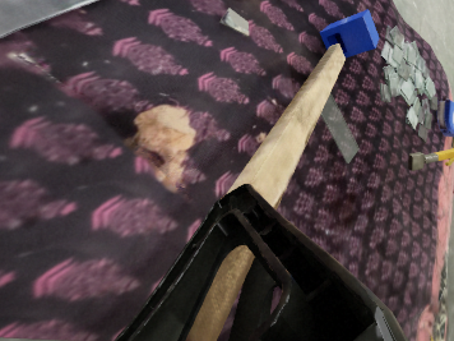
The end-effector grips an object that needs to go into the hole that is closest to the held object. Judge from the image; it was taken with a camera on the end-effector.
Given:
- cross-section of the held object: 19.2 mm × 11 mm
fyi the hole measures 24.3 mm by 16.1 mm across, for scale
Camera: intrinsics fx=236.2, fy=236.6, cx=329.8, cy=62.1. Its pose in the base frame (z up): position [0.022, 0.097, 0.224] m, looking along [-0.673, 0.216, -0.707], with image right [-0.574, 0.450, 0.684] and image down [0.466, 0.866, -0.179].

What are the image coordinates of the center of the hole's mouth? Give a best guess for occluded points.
(336,44)

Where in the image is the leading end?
(337,52)

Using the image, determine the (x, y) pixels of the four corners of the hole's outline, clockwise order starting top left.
(326,36), (339,32), (347,52), (334,56)

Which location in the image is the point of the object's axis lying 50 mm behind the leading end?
(326,73)

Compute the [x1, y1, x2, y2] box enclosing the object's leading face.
[329, 43, 345, 62]

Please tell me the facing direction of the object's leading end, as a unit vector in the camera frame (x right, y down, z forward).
[0.23, -0.39, 0.89]

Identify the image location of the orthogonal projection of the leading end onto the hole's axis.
(332,49)

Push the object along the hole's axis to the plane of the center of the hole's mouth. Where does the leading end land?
(341,47)

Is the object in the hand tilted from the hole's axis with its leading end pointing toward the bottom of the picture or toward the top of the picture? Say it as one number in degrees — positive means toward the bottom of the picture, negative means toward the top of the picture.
-2

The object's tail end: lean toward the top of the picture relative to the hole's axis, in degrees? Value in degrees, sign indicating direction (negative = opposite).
-2

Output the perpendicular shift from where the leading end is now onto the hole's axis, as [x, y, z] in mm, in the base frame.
[1.4, -5.3, -3.4]

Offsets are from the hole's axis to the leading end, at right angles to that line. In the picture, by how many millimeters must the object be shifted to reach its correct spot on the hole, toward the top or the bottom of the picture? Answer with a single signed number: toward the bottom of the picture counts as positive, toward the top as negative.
-3 mm

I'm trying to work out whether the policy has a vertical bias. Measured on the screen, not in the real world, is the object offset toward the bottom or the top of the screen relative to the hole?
Bottom

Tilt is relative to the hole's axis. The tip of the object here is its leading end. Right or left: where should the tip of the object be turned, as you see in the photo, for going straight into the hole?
right

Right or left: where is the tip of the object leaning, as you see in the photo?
left

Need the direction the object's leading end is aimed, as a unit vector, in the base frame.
[-0.92, -0.04, -0.40]

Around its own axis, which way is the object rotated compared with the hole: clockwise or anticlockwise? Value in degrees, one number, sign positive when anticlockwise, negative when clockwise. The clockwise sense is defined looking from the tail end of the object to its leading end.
-2

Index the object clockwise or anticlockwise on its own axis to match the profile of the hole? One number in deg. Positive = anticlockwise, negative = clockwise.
2

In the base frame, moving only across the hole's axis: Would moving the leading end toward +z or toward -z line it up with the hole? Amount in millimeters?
-z, 3 mm

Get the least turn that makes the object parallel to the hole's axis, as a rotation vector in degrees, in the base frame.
[1, 1, -2]

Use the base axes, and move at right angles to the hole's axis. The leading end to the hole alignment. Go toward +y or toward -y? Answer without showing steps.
-y
